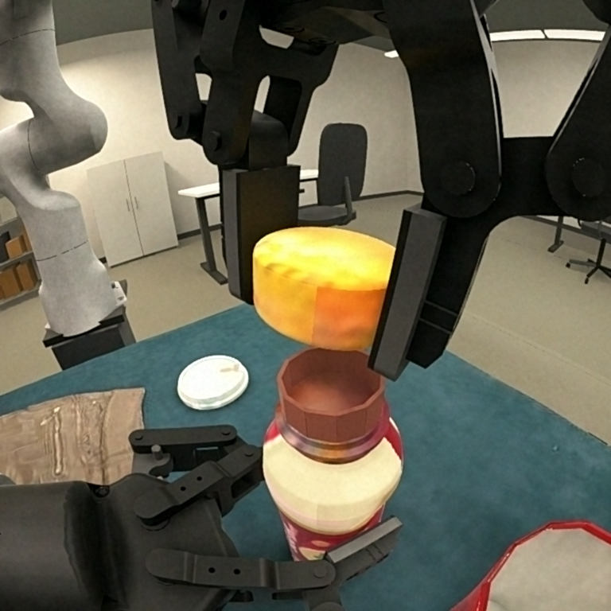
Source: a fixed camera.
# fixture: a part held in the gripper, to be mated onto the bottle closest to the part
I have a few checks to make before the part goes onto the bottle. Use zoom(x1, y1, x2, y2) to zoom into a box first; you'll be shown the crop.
zoom(250, 200, 540, 490)
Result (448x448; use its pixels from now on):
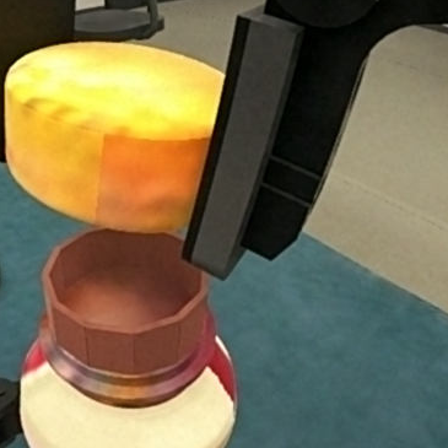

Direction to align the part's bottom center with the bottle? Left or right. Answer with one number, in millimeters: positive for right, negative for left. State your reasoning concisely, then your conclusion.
Bottom at (121, 164), bottle at (125, 269)
Gap along the axis ≈ 23.1 mm
Pushed straight on, it lands at (126, 268)
Its miss has a component of 0.2 px right
Scale that way ≈ 5.09 px/mm
Offset = 0.2 / 5.09 = 0.0 mm
Final answer: 0.0

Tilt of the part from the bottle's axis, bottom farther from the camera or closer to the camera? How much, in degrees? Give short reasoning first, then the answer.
Bottom at (121, 164)
10 mm back along its center line: (128, 112)
If it were straight, that would be at (119, 110)
The difference has a component of 1.5 px closer to the camera
At about 2.33 px/mm, that's 1.5 / 2.33 = 0.6 mm
Its top leans asin(0.6 / 10) = 3° that way, so its bottom points farther from the camera
Final answer: Farther, 3°

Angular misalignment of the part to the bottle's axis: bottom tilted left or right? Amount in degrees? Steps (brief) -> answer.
Bottom at (121, 164)
10 mm back along its center line: (128, 112)
If it were straight, that would be at (119, 110)
The difference has a component of 9.3 px right
At about 6.2 px/mm, that's 9.3 / 6.2 = 1.5 mm
Its top leans asin(1.5 / 10) = 9° that way, so its bottom points left
Final answer: Left, 9°

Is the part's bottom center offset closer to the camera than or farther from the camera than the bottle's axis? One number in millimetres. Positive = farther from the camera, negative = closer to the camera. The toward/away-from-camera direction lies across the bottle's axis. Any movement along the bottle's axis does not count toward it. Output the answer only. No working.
0.4
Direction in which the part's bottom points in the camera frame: [-0.07, 0.84, 0.53]
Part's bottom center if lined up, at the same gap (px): (121, 166)
